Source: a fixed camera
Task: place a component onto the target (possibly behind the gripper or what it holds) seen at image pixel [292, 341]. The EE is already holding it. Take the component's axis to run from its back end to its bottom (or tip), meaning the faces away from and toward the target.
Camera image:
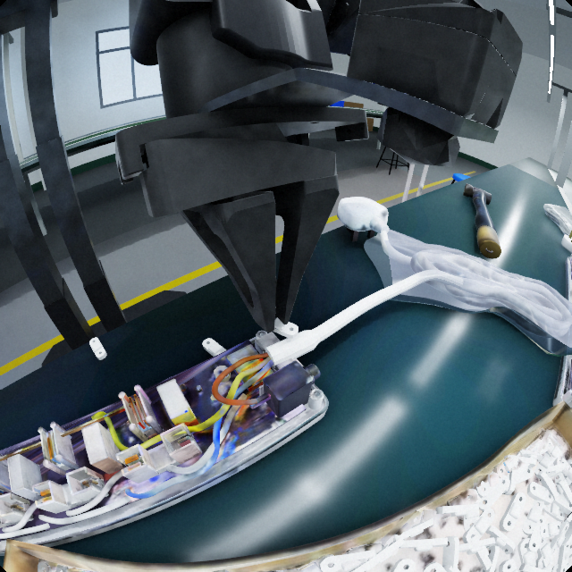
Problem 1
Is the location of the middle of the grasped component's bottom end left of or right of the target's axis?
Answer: Left
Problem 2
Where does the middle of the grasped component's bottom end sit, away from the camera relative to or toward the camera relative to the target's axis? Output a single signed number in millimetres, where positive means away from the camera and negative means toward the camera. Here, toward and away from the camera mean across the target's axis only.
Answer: 7.8
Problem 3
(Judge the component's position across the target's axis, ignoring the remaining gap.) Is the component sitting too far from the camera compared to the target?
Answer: Yes
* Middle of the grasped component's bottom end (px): (279, 327)
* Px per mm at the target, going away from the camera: 1.5
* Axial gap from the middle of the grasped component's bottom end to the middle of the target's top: 1.6 mm
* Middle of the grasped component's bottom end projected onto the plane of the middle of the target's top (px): (279, 329)
